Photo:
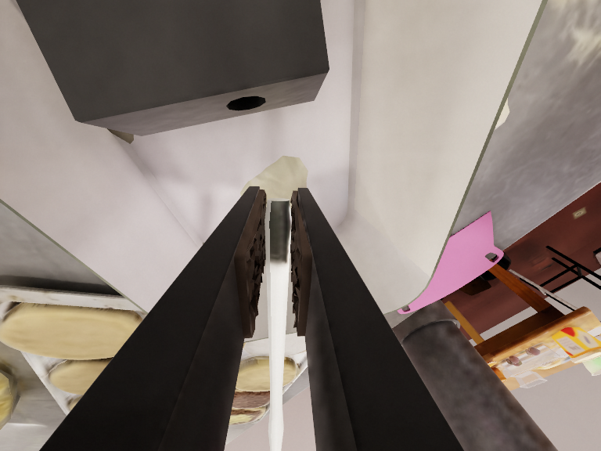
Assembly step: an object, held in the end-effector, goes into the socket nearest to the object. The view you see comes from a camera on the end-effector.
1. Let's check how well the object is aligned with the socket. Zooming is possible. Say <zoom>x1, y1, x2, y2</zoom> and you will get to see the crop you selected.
<zoom>150, 50, 370, 270</zoom>
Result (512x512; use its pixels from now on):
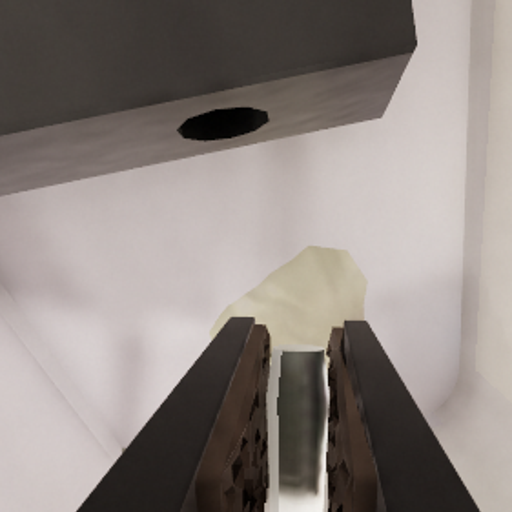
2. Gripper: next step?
Tilt the object's tail end 14° right, pivoting on its leading end. Move the object 3 mm left and 2 mm towards the camera. Then push it straight in.
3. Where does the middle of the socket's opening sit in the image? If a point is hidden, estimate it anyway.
(224, 125)
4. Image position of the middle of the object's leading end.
(298, 347)
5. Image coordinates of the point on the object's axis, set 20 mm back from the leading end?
(296, 470)
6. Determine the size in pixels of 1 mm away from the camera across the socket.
2.6
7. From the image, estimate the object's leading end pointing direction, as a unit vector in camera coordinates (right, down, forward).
[0.04, -0.96, -0.26]
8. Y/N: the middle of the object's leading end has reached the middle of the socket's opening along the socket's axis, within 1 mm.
No
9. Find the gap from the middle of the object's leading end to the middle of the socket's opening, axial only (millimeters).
30 mm
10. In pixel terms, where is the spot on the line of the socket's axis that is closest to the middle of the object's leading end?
(281, 353)
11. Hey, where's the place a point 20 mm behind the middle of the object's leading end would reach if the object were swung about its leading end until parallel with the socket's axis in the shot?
(327, 466)
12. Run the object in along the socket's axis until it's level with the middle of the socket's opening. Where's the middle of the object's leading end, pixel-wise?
(245, 125)
